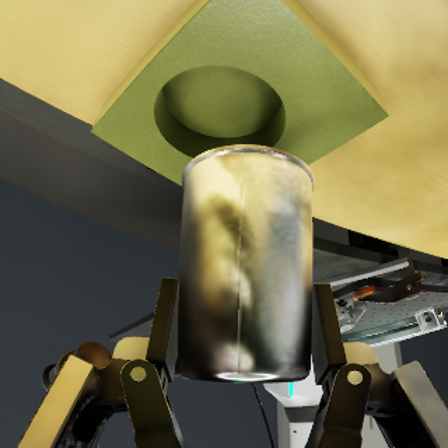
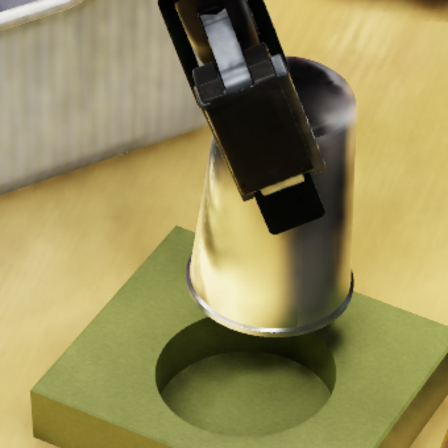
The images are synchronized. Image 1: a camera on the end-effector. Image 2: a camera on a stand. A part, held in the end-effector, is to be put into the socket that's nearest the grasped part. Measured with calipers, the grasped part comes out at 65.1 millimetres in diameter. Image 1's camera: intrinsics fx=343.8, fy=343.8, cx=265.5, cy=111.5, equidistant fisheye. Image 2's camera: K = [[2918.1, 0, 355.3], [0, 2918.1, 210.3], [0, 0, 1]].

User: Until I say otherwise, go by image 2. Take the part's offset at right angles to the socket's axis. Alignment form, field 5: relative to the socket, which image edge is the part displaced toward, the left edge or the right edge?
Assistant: Right edge
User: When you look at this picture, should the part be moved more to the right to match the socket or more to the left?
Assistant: left
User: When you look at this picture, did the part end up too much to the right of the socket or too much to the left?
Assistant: right
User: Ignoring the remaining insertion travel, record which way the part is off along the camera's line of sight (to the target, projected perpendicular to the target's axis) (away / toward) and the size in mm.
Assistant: Away, 18.9 mm
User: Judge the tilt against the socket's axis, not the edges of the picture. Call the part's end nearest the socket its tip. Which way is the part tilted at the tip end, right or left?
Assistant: Left
